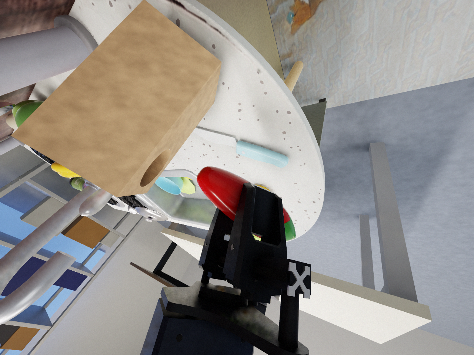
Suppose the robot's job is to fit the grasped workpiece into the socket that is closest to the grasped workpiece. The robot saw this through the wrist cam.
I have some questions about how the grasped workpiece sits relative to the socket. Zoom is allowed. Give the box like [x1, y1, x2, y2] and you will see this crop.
[100, 70, 340, 310]
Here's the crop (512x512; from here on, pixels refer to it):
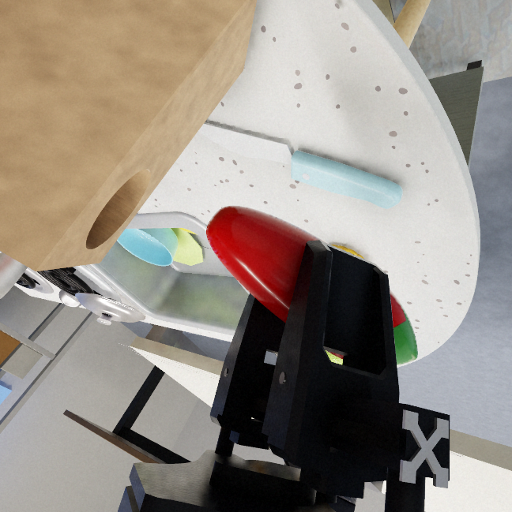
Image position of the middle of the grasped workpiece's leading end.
[212, 217]
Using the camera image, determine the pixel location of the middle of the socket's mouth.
[120, 209]
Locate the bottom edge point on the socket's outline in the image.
[90, 249]
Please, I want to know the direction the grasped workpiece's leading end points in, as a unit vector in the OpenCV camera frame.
[-0.78, -0.57, -0.27]
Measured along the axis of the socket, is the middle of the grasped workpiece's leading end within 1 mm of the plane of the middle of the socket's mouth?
No
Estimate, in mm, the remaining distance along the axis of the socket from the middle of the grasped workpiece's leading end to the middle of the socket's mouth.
25.2 mm
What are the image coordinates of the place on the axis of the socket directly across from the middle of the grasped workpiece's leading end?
[189, 252]
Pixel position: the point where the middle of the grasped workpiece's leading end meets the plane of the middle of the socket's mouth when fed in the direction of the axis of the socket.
[137, 167]
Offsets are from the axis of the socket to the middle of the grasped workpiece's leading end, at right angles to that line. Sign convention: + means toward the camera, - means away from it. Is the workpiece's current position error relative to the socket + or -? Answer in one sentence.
The error is +.
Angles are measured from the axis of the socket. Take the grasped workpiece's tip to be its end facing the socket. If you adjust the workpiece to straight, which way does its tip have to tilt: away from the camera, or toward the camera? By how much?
Away from the camera, 7 degrees
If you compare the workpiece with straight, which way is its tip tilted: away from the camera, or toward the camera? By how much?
Toward the camera, 7 degrees
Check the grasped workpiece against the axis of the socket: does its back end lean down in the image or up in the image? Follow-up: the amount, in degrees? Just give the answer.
1° down
